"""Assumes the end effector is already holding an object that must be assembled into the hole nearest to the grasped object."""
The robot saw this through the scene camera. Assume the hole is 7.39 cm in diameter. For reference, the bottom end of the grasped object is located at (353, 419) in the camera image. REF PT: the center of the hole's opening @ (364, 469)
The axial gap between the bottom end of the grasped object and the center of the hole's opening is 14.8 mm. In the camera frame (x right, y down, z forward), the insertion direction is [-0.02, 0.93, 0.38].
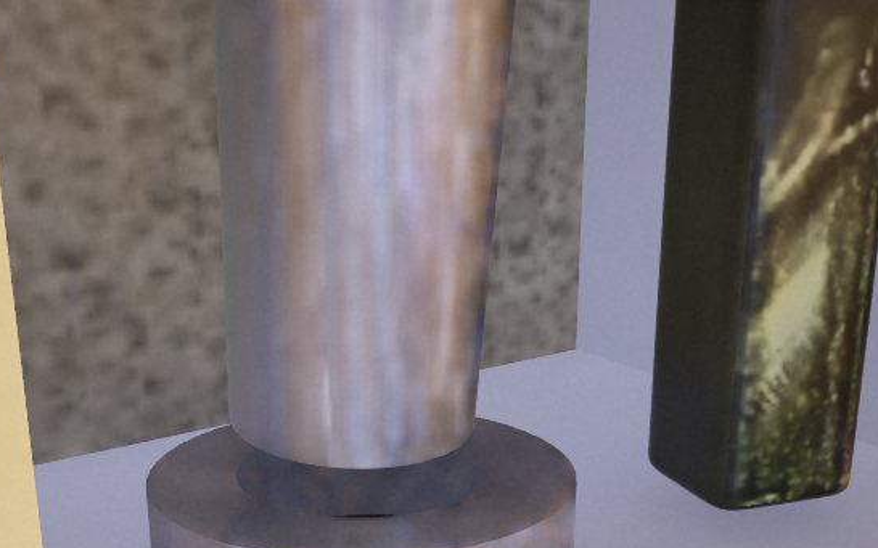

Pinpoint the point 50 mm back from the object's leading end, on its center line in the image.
(357, 251)
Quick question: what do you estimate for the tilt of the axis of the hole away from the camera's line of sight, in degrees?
70 degrees
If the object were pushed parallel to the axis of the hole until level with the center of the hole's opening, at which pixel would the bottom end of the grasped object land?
(354, 467)
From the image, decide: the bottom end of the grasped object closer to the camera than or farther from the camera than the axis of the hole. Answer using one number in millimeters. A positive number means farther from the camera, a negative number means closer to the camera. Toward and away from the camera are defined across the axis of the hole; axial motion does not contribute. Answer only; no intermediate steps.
2
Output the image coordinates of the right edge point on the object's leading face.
(473, 423)
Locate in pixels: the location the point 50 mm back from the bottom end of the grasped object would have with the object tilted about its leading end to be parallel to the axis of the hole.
(349, 247)
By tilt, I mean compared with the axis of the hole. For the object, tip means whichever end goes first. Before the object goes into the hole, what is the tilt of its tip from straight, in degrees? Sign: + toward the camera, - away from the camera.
-4°
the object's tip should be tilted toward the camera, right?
yes
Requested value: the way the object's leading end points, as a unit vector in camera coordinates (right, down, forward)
[-0.07, 0.89, 0.44]
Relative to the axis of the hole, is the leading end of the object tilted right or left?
left
